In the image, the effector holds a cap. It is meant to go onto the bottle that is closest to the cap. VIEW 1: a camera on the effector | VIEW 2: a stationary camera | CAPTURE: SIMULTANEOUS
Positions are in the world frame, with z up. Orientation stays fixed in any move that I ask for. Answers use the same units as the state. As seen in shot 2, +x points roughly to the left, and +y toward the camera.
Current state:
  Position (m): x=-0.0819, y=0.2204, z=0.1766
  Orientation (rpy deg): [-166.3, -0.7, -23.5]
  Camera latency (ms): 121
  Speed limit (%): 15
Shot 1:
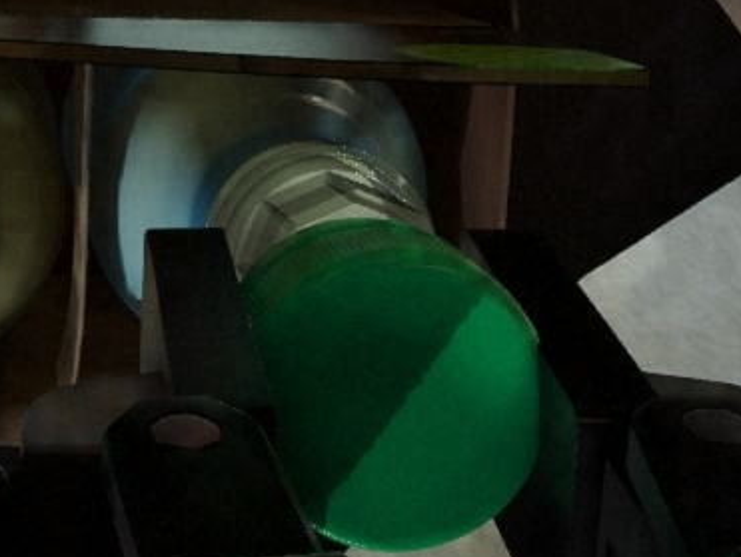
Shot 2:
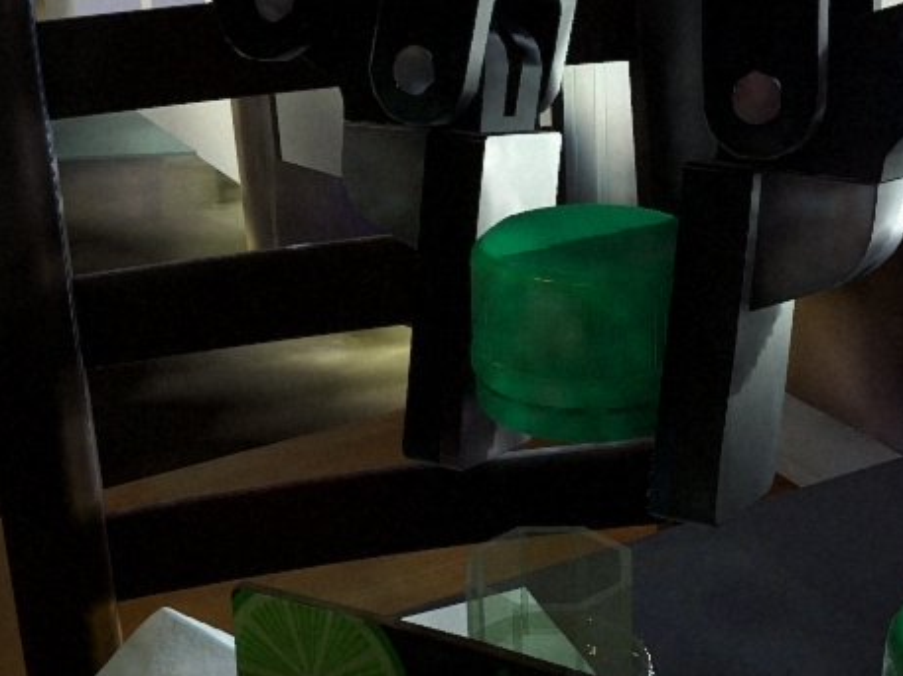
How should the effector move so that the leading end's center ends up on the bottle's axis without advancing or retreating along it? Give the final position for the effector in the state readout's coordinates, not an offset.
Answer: x=-0.0770, y=0.2199, z=0.1766
